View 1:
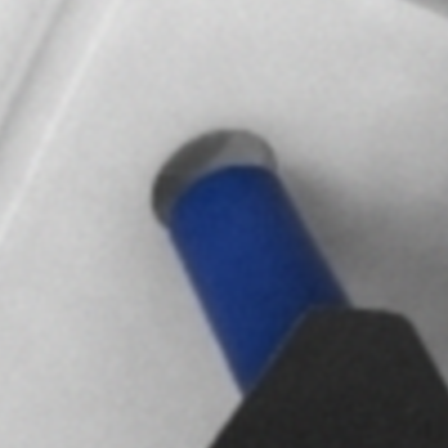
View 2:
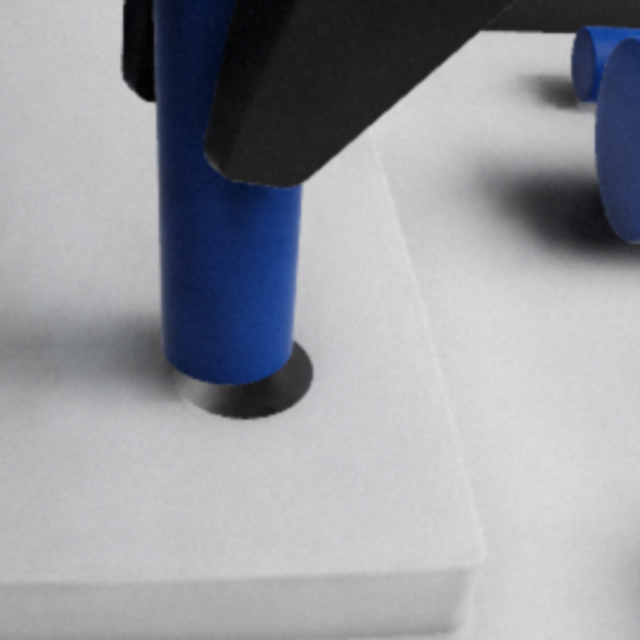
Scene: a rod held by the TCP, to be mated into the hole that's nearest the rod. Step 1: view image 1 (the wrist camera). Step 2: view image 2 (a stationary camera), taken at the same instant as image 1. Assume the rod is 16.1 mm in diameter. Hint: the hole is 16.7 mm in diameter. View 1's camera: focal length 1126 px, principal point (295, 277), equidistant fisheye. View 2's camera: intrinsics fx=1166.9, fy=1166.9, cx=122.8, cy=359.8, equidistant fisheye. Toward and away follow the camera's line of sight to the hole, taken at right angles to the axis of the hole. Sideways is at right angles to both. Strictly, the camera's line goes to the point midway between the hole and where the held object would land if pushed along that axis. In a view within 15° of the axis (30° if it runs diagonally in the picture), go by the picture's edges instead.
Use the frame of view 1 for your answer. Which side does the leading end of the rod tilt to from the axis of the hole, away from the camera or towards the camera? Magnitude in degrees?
1 degree towards
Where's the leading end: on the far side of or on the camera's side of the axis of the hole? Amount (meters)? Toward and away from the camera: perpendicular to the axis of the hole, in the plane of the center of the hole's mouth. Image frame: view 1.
0.003 m to the far side
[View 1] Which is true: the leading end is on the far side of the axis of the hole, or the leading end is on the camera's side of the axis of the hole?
far side
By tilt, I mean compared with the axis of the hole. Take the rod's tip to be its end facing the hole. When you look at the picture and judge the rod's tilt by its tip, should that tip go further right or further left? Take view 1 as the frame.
The tip should go further left.
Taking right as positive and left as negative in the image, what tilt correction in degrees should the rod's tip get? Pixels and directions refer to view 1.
-3°
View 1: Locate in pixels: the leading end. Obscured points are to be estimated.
(227, 212)
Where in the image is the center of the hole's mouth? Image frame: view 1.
(215, 185)
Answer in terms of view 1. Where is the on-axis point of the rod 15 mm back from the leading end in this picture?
(269, 293)
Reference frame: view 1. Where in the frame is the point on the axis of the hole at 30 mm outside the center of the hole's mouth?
(313, 349)
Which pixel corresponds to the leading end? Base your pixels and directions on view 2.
(226, 345)
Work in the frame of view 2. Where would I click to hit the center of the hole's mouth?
(243, 369)
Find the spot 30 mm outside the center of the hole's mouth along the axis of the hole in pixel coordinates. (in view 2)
(246, 161)
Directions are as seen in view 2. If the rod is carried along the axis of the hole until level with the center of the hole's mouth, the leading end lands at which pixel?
(226, 359)
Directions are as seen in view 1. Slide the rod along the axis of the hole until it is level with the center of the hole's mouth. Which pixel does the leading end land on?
(220, 201)
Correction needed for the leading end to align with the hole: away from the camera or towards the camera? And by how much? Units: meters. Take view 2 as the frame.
0.002 m towards
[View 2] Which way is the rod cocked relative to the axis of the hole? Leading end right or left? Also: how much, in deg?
1 degree left
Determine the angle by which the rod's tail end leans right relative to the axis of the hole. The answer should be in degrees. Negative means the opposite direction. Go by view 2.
1
